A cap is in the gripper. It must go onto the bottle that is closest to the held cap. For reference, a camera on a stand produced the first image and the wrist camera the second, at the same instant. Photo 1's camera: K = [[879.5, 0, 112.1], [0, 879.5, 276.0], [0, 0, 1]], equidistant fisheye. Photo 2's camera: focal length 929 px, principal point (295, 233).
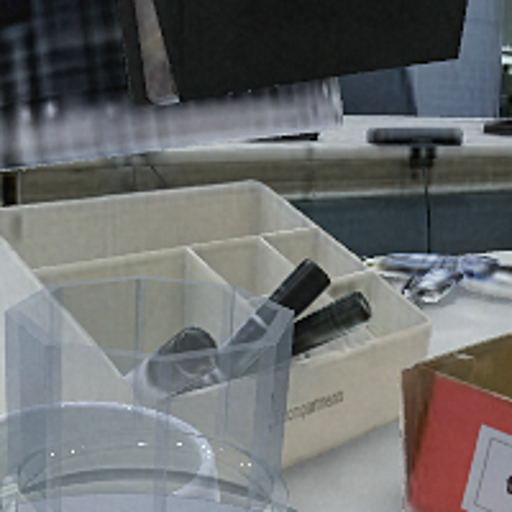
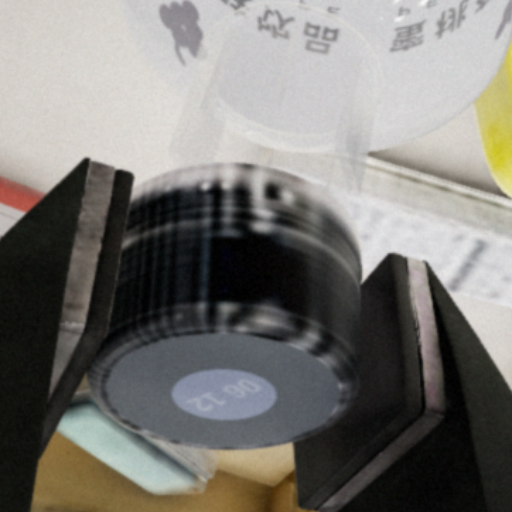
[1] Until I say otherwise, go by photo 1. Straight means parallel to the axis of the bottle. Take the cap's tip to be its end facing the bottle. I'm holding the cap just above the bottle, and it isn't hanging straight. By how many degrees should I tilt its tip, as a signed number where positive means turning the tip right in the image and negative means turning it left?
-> -8°
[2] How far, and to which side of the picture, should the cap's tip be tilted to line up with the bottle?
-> 8° to the left
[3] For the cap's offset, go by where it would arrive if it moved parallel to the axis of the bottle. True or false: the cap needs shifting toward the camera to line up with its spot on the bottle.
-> False
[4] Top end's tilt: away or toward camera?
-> away
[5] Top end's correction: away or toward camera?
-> toward
